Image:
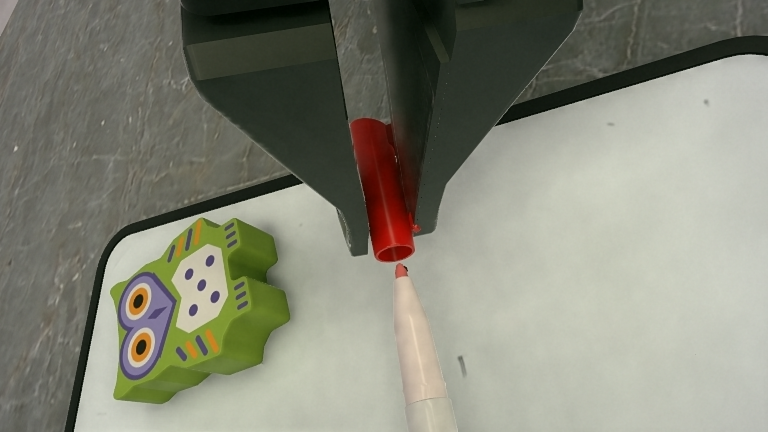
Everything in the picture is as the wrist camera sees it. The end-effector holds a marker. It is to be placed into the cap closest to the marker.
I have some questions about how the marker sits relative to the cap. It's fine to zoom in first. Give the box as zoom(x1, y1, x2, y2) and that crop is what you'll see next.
zoom(310, 230, 510, 430)
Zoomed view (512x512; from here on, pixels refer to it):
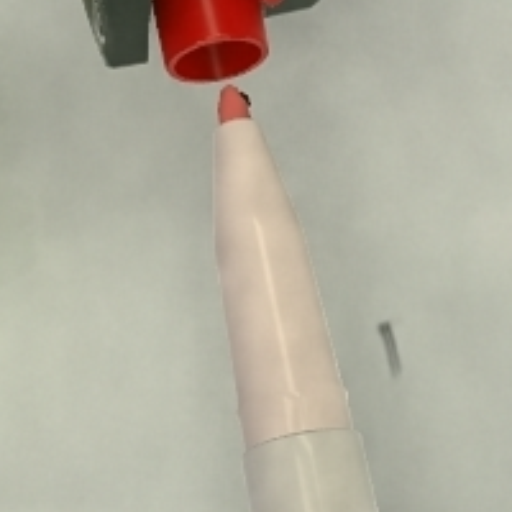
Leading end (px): (229, 86)
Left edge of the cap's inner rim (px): (174, 70)
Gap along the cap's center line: 5.7 mm
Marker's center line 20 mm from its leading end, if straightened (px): (273, 295)
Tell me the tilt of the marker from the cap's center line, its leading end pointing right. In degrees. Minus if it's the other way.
1
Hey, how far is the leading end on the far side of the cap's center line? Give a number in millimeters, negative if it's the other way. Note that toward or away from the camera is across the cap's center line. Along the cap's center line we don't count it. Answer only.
-6.7
